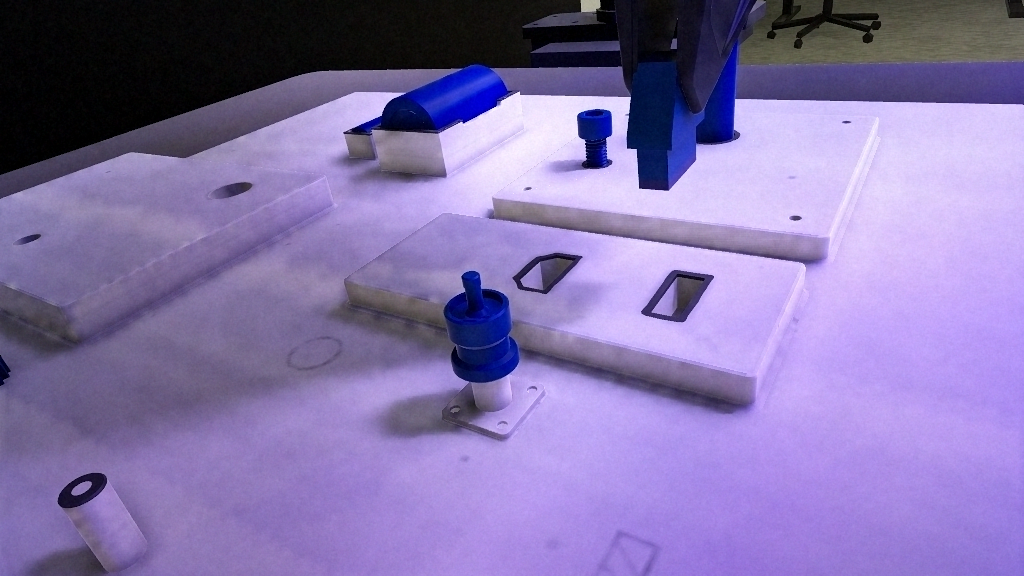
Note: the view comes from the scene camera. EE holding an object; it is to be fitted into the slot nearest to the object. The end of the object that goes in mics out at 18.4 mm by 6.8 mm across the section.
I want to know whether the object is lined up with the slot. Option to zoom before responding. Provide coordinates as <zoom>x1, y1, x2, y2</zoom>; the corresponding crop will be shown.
<zoom>430, 0, 860, 430</zoom>
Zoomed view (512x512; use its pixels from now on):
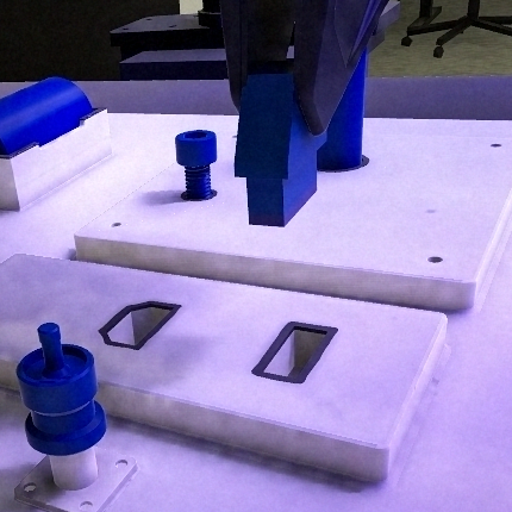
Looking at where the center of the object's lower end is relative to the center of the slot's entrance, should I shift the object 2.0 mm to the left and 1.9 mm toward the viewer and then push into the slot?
No. That move goes the wrong way. Move the object 2.0 mm to the right and 1.9 mm toward the viewer. Then slide it straight in.
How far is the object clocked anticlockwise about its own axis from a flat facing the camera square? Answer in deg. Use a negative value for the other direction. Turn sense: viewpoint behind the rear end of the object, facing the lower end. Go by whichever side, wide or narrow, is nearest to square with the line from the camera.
-21
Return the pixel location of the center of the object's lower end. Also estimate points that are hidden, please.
x=284, y=206
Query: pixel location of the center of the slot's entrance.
x=295, y=350
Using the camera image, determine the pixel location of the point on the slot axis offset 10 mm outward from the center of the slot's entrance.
x=295, y=307
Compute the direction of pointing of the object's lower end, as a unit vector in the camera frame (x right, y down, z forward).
[0.15, 0.85, 0.50]
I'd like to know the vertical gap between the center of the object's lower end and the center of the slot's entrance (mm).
30.6 mm
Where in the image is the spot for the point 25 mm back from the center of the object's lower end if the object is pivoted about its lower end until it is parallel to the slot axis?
x=282, y=68
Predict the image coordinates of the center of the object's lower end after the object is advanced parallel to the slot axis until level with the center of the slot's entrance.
x=285, y=346
